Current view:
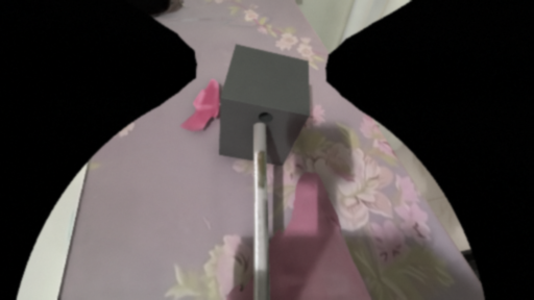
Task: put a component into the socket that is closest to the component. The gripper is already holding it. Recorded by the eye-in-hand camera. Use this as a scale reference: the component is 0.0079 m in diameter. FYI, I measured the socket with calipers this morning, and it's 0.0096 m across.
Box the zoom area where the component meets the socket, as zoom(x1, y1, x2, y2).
zoom(200, 50, 310, 160)
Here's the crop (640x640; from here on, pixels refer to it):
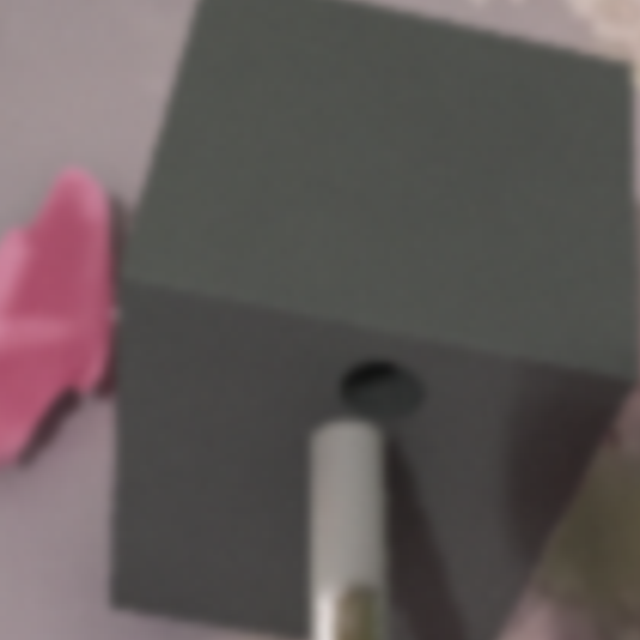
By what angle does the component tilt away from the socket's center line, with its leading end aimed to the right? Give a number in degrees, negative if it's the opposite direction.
-7
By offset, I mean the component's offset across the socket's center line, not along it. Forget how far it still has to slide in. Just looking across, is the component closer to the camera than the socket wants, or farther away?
farther away
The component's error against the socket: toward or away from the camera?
Away
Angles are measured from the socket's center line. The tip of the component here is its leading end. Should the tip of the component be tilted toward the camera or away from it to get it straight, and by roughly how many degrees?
Away from the camera, 11°
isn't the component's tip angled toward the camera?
yes
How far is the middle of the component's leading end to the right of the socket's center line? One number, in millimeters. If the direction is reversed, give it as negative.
-3.2
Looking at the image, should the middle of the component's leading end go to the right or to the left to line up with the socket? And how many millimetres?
3.2 mm right
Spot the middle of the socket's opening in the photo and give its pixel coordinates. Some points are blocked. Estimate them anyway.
[382, 391]
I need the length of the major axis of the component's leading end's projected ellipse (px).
71
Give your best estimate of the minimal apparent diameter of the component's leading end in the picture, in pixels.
34
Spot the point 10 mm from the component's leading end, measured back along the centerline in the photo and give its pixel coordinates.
[349, 517]
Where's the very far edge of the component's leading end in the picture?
[345, 453]
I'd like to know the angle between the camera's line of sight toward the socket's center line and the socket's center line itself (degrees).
48
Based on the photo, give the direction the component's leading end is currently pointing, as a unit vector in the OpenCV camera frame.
[-0.02, -0.93, 0.38]
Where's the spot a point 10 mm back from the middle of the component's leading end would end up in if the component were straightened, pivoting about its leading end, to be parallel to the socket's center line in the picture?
[338, 507]
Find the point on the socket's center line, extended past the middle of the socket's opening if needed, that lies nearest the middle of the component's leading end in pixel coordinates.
[378, 428]
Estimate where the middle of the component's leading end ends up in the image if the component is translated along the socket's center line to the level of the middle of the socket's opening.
[353, 400]
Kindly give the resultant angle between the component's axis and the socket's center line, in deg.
13
